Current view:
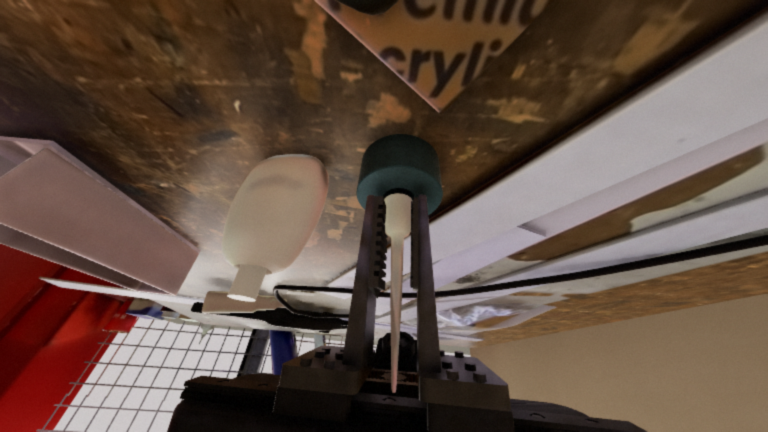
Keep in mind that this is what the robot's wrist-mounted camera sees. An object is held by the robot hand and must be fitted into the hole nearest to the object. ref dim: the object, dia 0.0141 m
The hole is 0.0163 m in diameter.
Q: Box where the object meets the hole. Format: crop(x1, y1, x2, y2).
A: crop(320, 150, 500, 330)
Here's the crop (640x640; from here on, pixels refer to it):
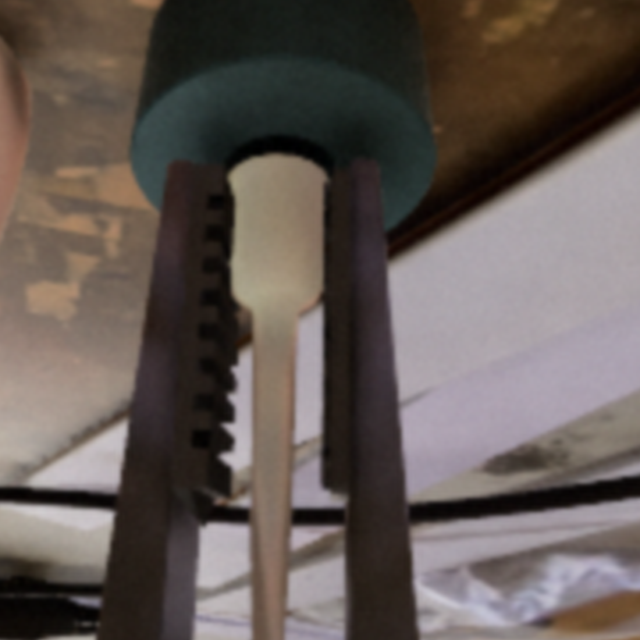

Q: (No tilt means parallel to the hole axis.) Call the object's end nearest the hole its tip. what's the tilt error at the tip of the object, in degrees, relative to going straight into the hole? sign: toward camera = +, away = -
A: +7.3°

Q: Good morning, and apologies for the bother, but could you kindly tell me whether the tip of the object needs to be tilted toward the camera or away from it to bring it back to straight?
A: Away

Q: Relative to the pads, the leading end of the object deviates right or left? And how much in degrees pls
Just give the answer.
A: Left, 0.9°

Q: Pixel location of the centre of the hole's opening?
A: (280, 173)

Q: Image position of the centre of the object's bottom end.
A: (277, 182)

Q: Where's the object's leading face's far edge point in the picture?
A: (276, 207)

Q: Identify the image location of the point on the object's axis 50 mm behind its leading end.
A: (269, 554)

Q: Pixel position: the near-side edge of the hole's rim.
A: (281, 134)

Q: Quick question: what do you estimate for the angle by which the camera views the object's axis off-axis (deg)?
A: 58.0°

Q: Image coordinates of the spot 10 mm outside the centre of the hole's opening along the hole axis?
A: (278, 229)

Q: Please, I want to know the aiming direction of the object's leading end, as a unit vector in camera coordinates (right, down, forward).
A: [0.05, -0.88, 0.47]

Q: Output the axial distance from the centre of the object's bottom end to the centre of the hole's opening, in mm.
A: 1.9 mm

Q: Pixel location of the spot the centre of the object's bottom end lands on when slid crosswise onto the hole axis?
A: (280, 183)

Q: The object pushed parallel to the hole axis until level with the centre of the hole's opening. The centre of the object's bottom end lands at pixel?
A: (278, 172)
